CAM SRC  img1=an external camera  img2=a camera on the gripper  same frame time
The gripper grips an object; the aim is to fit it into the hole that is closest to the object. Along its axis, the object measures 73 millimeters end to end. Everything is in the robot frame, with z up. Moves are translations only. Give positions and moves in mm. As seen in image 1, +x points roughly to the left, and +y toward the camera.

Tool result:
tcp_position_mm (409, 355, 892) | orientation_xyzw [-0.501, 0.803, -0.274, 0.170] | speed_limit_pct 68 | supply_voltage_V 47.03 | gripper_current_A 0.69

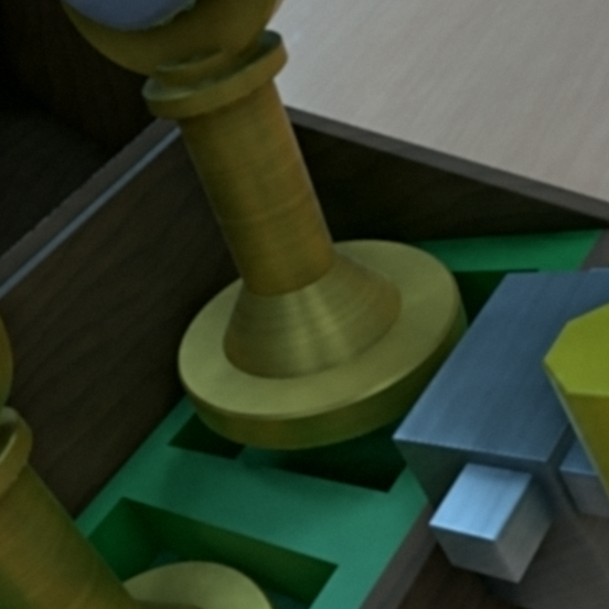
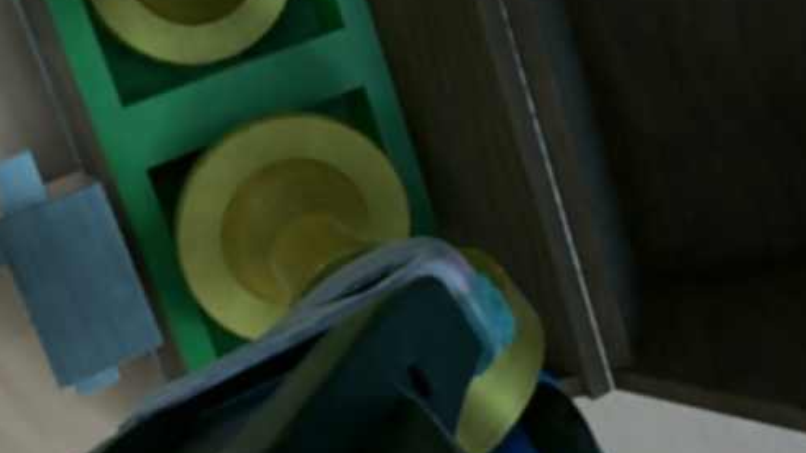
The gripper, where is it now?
(409, 355, 892)

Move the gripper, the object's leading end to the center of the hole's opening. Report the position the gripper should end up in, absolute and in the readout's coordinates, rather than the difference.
(408, 351, 886)

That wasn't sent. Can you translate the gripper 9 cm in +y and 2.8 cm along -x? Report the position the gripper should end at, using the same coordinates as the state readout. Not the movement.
(381, 445, 892)
